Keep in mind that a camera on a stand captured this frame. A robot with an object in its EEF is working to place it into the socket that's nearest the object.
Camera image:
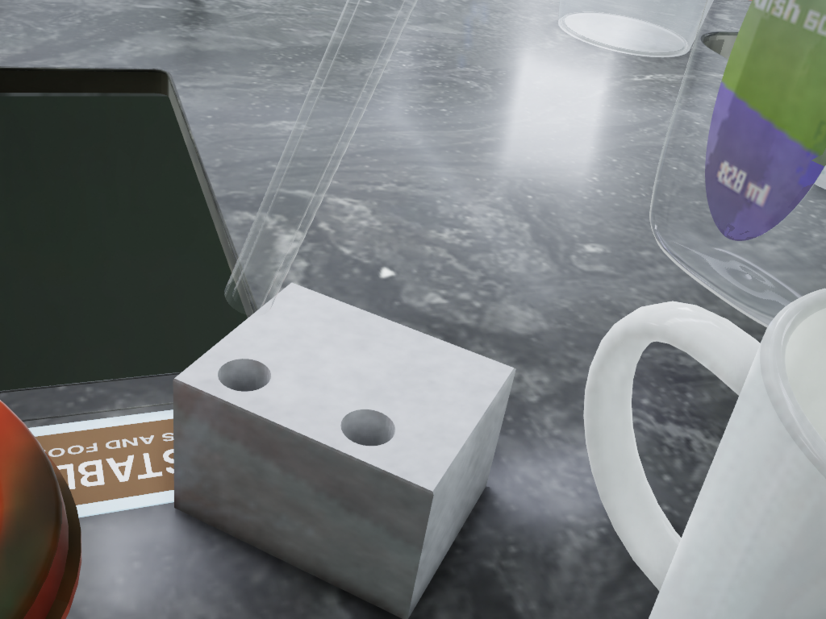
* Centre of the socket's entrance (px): (244, 374)
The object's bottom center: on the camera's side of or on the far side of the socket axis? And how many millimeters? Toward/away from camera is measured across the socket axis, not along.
0 mm
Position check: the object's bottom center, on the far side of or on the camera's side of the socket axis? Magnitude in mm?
0 mm
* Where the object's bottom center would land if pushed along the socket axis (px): (244, 374)
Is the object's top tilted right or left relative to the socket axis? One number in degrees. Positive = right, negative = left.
+15.6
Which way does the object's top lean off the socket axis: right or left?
Right
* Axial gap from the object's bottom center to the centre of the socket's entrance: 20 mm
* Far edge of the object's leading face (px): (250, 281)
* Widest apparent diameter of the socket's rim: 53 px
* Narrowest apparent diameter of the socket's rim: 33 px
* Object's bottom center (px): (248, 297)
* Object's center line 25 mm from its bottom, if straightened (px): (253, 186)
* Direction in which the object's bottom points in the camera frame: [-0.42, 0.67, 0.61]
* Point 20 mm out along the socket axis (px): (248, 296)
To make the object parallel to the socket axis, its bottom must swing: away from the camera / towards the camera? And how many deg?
10.4° towards
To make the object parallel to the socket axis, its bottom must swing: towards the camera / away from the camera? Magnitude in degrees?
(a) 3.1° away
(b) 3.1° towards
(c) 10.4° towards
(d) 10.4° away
c
